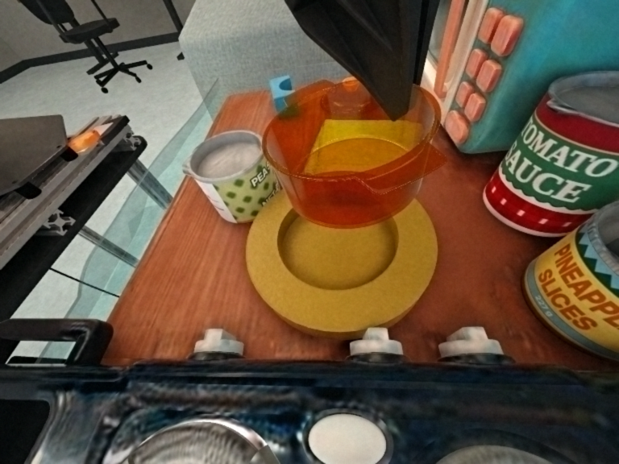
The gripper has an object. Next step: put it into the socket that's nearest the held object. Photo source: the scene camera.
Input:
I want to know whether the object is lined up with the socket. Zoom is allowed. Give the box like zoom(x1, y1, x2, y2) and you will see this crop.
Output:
zoom(170, 80, 450, 360)
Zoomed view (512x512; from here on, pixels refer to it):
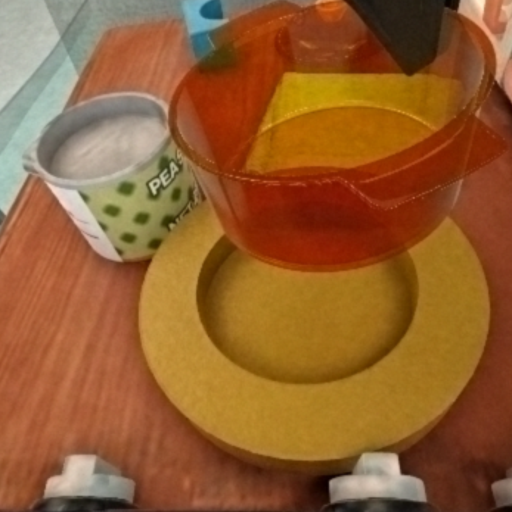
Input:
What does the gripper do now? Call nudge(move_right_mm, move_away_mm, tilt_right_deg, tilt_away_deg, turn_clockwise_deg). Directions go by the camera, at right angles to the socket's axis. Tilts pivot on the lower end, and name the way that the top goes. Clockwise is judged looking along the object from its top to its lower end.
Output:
nudge(-11.4, -16.1, 5, -1, 0)
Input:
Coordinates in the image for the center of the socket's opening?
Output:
[302, 279]
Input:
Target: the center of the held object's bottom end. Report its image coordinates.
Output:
[329, 176]
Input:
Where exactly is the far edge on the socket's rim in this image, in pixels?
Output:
[301, 201]
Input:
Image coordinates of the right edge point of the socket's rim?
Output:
[417, 274]
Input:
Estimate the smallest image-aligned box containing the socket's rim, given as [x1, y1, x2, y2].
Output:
[196, 201, 417, 384]
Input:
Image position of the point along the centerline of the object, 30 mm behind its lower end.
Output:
[320, 97]
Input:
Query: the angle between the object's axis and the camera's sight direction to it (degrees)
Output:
49°
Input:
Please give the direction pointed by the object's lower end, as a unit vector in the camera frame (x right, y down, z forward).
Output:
[0.23, 0.58, 0.78]
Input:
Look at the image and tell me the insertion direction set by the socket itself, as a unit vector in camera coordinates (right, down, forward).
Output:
[0.14, 0.57, 0.81]
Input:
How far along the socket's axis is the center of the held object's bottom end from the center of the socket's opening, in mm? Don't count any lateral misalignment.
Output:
39 mm
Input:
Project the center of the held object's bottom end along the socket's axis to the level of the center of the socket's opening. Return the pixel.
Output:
[329, 246]
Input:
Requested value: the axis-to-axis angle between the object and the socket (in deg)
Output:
5°
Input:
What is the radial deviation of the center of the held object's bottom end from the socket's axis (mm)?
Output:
20 mm
